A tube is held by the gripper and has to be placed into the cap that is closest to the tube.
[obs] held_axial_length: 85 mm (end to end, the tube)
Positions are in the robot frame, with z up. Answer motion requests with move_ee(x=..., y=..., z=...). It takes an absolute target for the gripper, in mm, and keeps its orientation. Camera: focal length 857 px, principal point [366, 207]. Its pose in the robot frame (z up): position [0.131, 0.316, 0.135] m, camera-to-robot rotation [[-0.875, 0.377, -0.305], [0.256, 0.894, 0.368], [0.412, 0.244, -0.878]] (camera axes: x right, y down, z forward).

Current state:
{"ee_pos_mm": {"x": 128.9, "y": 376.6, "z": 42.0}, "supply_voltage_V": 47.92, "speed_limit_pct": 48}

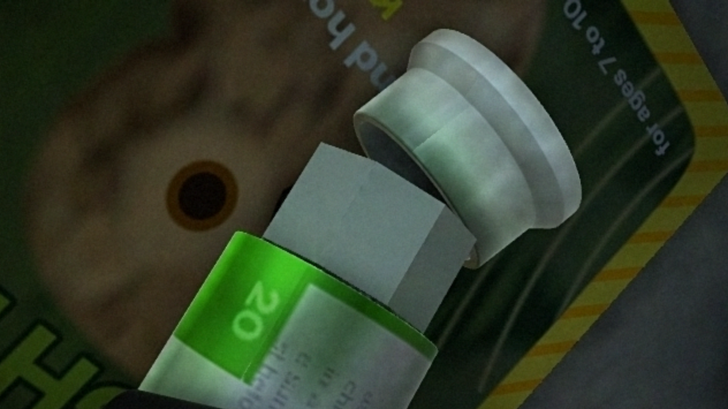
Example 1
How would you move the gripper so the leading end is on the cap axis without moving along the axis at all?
move_ee(x=126.0, y=385.0, z=27.8)
